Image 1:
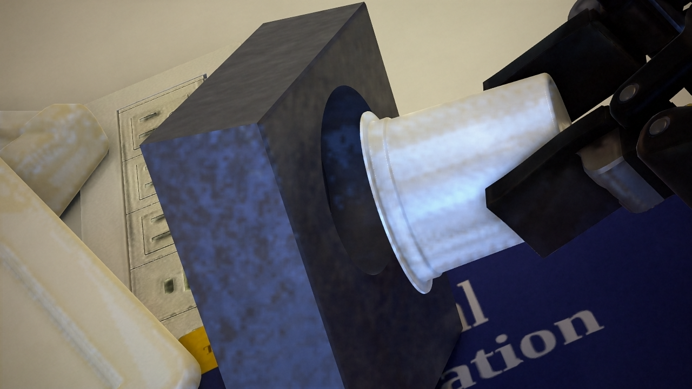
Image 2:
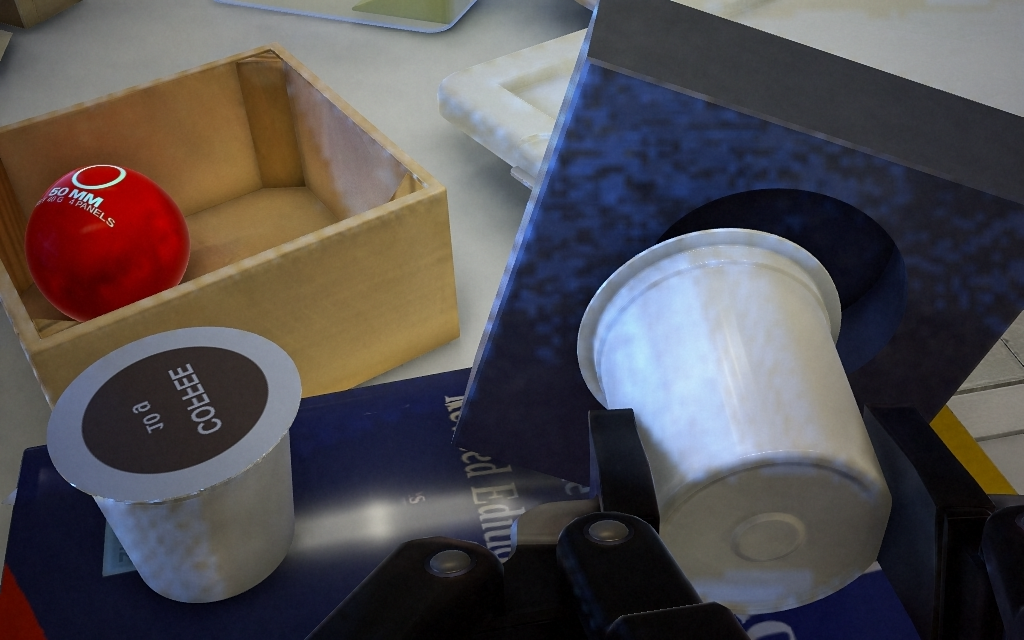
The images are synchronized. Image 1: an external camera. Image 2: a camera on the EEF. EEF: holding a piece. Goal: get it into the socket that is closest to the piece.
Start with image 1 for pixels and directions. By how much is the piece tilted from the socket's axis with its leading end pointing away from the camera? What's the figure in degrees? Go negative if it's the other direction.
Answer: -8

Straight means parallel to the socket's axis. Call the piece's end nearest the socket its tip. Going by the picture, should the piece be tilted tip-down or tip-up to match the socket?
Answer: tip-up

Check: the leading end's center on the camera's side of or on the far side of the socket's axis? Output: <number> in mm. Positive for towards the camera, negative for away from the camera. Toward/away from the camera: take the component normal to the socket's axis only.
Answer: 8.4

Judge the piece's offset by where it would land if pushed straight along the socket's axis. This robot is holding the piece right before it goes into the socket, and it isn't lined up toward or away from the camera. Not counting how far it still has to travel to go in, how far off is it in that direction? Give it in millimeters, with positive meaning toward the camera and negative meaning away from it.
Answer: +8.4 mm

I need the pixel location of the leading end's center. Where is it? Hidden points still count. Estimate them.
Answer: [395, 202]

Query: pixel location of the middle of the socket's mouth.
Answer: [360, 179]

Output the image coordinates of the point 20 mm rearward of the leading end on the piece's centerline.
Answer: [470, 178]

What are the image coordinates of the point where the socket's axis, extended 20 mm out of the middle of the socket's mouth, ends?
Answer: [432, 167]

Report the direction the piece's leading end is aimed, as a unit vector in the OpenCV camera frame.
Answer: [-0.92, 0.31, 0.23]

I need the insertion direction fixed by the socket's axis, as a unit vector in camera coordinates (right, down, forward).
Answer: [-0.92, 0.15, 0.37]

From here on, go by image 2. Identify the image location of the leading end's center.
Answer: [707, 338]

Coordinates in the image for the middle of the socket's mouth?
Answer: [769, 299]

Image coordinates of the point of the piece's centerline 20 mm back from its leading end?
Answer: [730, 415]

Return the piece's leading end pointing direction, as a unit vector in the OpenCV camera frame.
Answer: [-0.04, -0.63, 0.77]

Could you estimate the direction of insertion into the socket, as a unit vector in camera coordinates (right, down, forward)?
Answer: [0.16, -0.65, 0.74]

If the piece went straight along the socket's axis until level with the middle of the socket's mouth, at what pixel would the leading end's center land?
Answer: [709, 297]

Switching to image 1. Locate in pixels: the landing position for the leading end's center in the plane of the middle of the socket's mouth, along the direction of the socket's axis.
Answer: [353, 209]
